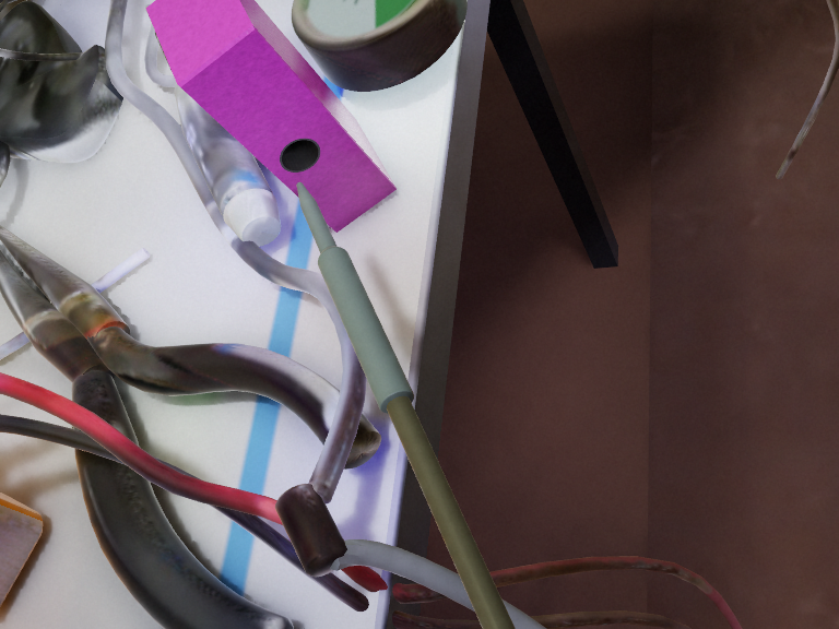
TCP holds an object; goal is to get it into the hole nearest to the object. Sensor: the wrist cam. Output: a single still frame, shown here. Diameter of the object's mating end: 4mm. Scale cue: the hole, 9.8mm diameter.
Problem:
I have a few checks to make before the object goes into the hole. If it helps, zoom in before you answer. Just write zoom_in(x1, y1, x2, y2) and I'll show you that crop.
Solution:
zoom_in(180, 80, 380, 280)
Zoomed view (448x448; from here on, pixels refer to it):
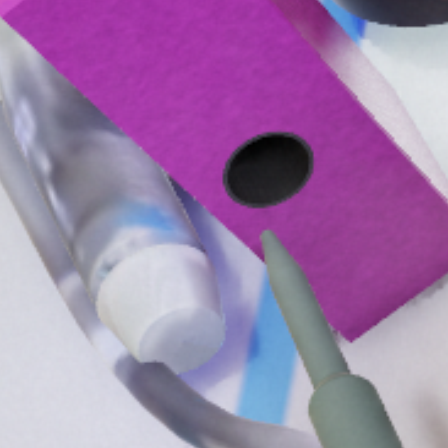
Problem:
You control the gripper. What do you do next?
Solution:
Move the object 3 mm to the right and 3 mm away from the viewer. Then guide it straight in.
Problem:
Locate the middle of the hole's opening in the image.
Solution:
[268, 170]
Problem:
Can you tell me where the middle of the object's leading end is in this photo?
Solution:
[266, 233]
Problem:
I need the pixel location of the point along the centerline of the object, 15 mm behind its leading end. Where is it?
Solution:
[307, 323]
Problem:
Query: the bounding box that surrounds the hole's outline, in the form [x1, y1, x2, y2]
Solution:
[227, 135, 309, 204]
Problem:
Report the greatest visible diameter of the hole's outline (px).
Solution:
86
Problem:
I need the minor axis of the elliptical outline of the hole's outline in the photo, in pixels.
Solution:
64
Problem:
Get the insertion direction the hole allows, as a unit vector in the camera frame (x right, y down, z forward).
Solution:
[-0.39, -0.72, 0.57]
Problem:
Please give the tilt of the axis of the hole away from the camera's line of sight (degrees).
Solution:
43
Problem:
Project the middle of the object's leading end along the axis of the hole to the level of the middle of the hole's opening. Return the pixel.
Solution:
[232, 164]
